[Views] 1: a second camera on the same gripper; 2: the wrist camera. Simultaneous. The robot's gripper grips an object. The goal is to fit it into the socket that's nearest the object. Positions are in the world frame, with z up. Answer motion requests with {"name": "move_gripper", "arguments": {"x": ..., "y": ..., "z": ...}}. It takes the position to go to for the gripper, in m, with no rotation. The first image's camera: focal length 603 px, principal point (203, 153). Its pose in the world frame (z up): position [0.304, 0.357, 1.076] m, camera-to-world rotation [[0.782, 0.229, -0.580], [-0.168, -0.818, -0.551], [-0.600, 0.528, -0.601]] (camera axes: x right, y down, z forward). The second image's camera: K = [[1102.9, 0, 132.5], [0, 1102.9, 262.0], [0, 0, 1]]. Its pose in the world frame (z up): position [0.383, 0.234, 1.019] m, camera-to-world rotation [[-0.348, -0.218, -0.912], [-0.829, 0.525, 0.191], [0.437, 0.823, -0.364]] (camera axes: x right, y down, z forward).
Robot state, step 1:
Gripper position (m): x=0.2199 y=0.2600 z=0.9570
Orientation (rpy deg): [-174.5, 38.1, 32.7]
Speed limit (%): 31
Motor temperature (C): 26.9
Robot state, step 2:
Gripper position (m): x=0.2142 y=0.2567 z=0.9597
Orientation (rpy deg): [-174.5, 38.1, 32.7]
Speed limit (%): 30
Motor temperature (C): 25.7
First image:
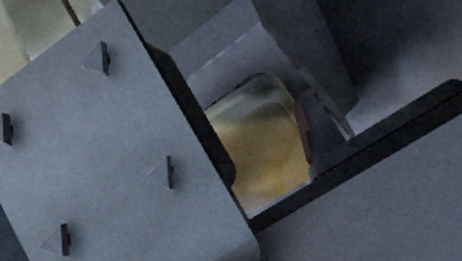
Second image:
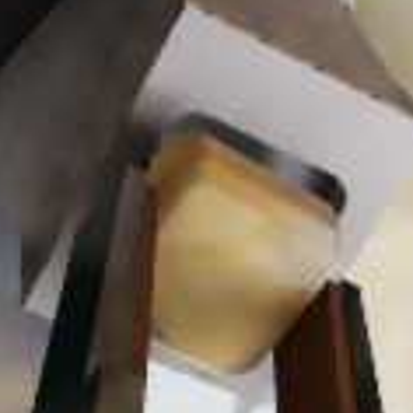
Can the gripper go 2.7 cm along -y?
{"name": "move_gripper", "arguments": {"x": 0.2142, "y": 0.2297, "z": 0.9597}}
